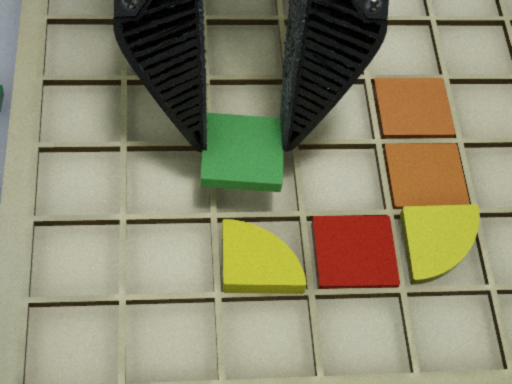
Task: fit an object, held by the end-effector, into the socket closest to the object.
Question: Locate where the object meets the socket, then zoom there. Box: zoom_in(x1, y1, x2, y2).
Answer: zoom_in(110, 90, 300, 280)
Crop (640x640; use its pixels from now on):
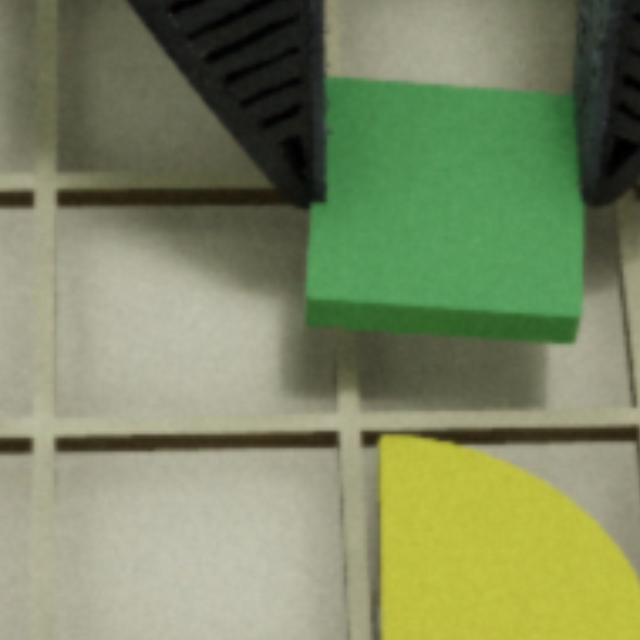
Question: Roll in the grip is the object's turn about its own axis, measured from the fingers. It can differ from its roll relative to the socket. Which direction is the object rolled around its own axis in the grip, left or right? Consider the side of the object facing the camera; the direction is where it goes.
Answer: left
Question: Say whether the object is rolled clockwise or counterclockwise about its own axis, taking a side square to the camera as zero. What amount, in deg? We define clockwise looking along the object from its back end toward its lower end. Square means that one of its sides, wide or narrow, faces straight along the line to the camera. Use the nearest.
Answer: 4 degrees counterclockwise
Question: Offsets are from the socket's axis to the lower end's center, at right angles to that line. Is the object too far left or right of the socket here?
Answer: left
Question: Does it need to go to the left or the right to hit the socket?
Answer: right
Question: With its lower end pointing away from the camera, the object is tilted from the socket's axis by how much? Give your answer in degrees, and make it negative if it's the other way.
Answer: 1
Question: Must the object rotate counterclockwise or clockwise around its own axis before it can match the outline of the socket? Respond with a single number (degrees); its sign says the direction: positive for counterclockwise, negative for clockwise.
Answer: 6
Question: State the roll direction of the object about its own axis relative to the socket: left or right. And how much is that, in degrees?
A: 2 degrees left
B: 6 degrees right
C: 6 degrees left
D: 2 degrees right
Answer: C
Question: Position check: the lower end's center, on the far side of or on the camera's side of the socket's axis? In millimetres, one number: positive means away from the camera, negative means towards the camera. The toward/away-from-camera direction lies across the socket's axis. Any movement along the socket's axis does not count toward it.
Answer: -2
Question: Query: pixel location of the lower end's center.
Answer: [445, 222]
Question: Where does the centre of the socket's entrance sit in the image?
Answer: [490, 295]
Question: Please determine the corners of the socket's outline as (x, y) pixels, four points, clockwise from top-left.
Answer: [346, 185], [614, 183], [639, 409], [358, 413]
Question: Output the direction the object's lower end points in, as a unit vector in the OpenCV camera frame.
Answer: [-0.08, 0.53, 0.84]
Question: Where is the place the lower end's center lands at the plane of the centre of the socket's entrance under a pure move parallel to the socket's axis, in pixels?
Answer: [434, 306]
